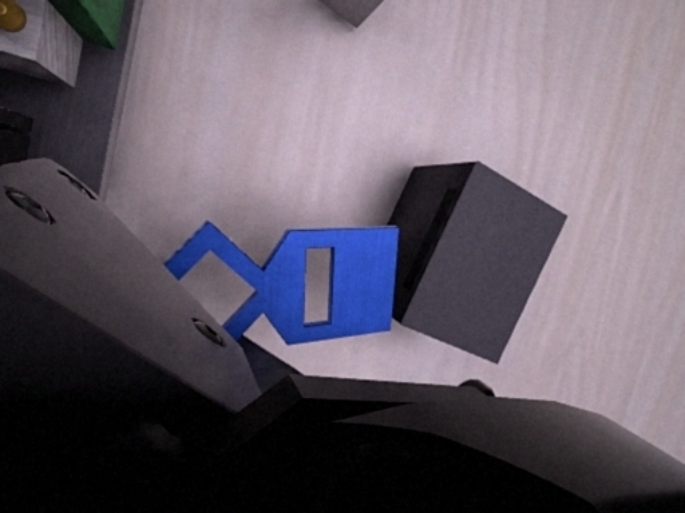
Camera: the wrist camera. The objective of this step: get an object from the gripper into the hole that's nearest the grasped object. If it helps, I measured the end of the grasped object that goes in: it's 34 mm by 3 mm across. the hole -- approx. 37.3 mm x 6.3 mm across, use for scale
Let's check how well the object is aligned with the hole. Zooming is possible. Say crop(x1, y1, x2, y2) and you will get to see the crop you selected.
crop(120, 60, 510, 450)
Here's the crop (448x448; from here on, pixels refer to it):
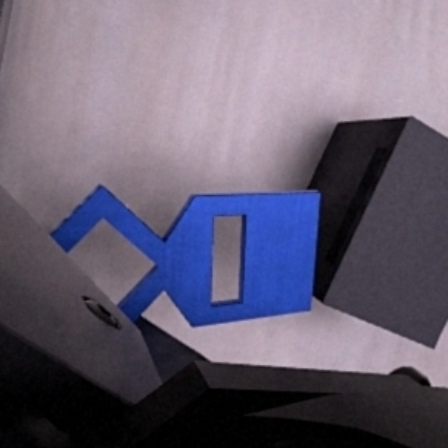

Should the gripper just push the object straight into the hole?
No. Swing the object's rear end 24.3 deg up in the image and 9.0 deg away from the camera, pivoting on its leading end. Roll it 2.4 deg counterclockwise, as seen from its rear end. Shift the object 17 mm up in the image and 8 mm away from the camera. Then slide it straight in.

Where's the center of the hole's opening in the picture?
[355, 205]

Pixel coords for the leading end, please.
[313, 251]

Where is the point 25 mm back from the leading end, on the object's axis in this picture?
[228, 259]

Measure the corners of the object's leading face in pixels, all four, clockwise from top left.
[315, 190], [320, 192], [311, 310], [306, 306]

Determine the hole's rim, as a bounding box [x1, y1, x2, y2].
[324, 147, 388, 264]

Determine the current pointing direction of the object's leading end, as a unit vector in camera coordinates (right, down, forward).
[0.91, -0.05, 0.41]

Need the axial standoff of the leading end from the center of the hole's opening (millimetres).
10

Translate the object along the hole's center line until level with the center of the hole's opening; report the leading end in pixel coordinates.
[341, 264]
